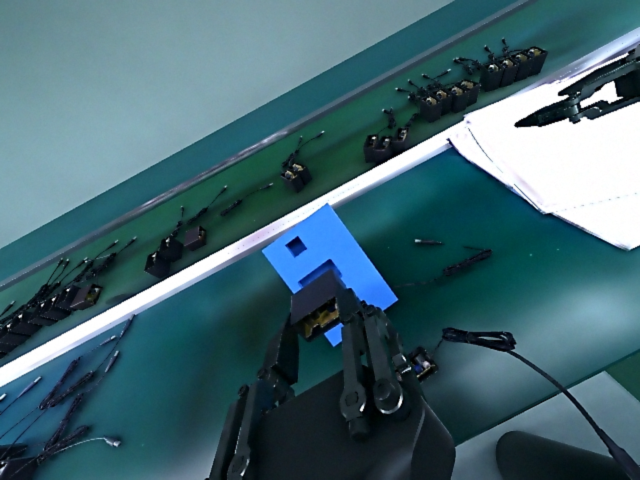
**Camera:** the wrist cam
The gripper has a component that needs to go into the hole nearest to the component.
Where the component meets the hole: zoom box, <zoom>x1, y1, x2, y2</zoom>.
<zoom>260, 240, 380, 360</zoom>
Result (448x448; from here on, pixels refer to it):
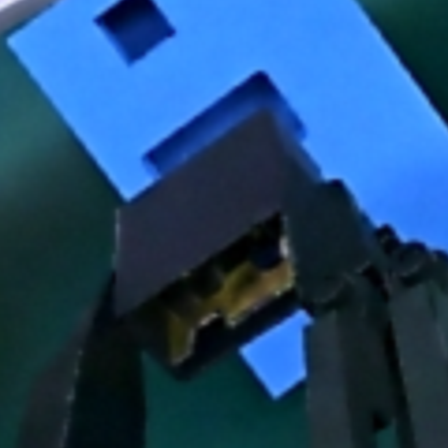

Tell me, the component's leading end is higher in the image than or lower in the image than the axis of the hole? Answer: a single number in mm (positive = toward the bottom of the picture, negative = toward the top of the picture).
-1.4

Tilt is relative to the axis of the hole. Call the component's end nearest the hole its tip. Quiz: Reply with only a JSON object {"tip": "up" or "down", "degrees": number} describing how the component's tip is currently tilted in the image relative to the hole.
{"tip": "up", "degrees": 20}

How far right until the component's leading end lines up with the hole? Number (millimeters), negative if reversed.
2.7

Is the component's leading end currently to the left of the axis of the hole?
yes

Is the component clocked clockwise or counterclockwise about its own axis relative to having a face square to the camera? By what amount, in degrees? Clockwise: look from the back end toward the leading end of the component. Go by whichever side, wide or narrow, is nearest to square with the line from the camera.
28° counterclockwise
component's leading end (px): (218, 187)
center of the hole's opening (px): (224, 146)
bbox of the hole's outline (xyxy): [137, 67, 311, 225]
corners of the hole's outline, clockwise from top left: (137, 158), (262, 67), (311, 134), (187, 225)
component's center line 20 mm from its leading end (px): (226, 236)
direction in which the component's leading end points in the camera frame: [-0.11, -0.37, 0.92]

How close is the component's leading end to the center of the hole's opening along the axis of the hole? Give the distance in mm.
Hard to tell when looking along the axis: probably 47 to 75 mm. A side view would help.
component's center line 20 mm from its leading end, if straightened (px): (219, 210)
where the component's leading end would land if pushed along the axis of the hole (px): (216, 142)
